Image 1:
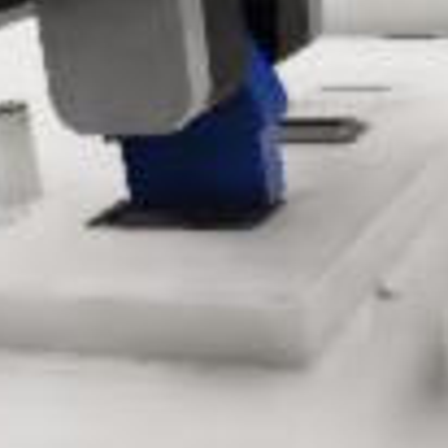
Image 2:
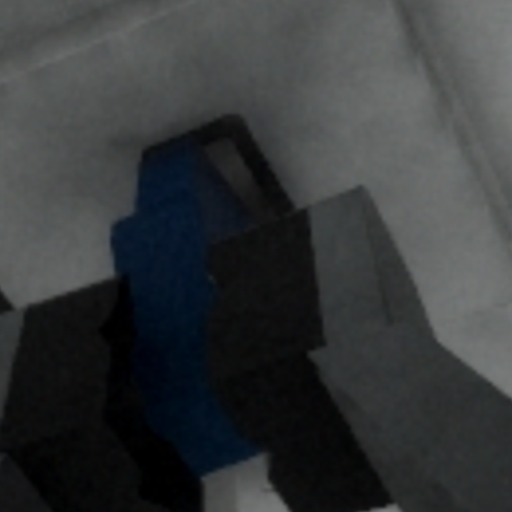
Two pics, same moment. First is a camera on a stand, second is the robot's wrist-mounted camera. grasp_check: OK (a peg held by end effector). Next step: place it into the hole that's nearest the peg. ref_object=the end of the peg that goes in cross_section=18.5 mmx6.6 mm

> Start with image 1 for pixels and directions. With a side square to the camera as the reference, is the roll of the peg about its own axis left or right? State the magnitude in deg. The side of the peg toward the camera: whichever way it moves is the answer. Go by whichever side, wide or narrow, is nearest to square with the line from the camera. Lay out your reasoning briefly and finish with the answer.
Across its leading end, its midline runs from [142, 205] to [278, 198]
Square to the camera, that would run from [135, 215] to [281, 188]
So it's rolled about 25° left
=> 25° left
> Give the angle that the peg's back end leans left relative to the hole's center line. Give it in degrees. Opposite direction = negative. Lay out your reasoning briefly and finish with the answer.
Leading end at [208, 201]
10 mm back along its center line: [195, 124]
If it were straight, that would be at [198, 123]
The difference has a component of 2.5 px left
At about 8.22 px/mm, that's 2.5 / 8.22 = 0.3 mm
Its back end leans asin(0.3 / 10) = 2° that way, so its leading end points right
=> 2
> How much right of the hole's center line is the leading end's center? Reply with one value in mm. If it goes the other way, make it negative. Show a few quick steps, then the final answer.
Leading end at [208, 201], hole at [183, 212]
Gap along the axis ≈ 0.8 mm
Pushed straight in, it lands at [209, 207]
Its miss has a component of 26.5 px right
Scale that way ≈ 8.02 px/mm
Offset = 26.5 / 8.02 = 3.3 mm
=> 3.3
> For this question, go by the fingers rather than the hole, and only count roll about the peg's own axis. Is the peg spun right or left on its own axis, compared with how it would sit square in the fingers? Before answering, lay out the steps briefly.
Across its leading end, its midline runs from [142, 205] to [278, 198]
Square in the fingers, that would run from [145, 202] to [275, 200]
So it's rolled about 5° right
=> right
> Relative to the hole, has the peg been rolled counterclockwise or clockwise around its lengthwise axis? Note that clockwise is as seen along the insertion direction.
counterclockwise
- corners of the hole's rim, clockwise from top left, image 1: [102, 222], [131, 202], [266, 203], [241, 224]
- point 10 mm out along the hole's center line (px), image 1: [172, 134]
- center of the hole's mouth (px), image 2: [237, 213]
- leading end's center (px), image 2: [210, 206]
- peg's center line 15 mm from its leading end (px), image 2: [211, 318]
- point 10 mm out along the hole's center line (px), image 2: [237, 283]
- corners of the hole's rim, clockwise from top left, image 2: [165, 159], [229, 135], [305, 264], [244, 285]
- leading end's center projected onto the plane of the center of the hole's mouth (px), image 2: [210, 201]
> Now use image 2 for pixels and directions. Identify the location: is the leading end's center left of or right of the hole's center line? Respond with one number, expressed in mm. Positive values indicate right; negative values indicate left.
-2.9
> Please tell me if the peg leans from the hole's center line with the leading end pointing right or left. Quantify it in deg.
1° left
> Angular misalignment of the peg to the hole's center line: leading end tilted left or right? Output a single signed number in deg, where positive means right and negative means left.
-1
